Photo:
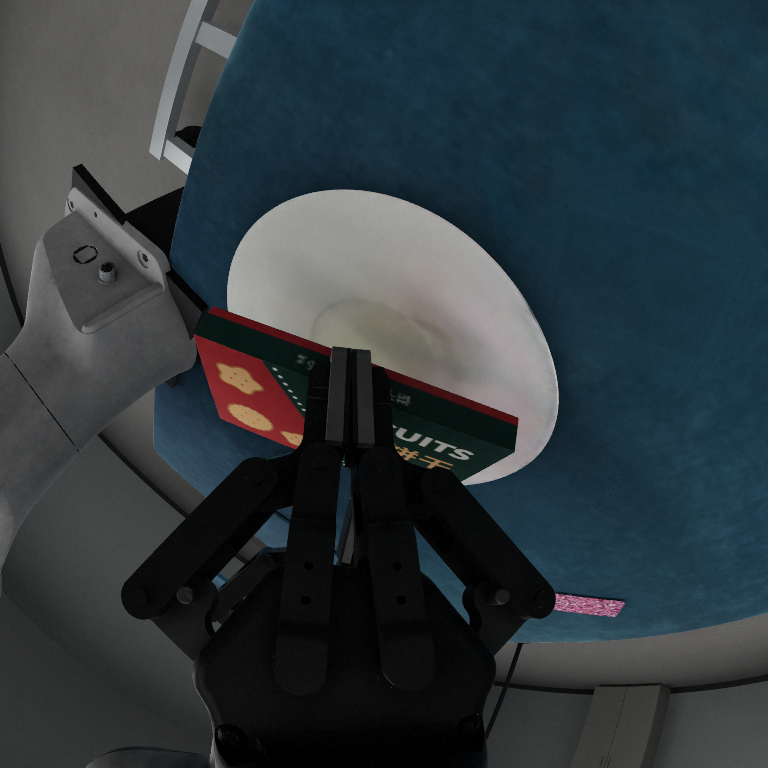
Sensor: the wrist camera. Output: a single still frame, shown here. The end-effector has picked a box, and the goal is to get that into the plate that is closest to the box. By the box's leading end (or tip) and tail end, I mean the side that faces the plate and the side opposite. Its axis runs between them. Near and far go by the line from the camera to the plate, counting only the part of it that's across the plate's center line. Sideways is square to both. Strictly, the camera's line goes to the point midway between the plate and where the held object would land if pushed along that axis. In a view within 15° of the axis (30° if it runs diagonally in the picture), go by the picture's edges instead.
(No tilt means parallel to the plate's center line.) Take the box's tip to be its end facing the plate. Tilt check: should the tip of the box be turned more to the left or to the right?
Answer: right
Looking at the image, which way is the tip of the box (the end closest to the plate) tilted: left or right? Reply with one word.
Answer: left
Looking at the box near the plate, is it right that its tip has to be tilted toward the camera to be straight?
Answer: No
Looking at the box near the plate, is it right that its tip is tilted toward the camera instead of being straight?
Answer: Yes
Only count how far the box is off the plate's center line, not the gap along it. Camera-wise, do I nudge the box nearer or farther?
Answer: farther
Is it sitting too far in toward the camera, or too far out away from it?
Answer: Too far in toward the camera
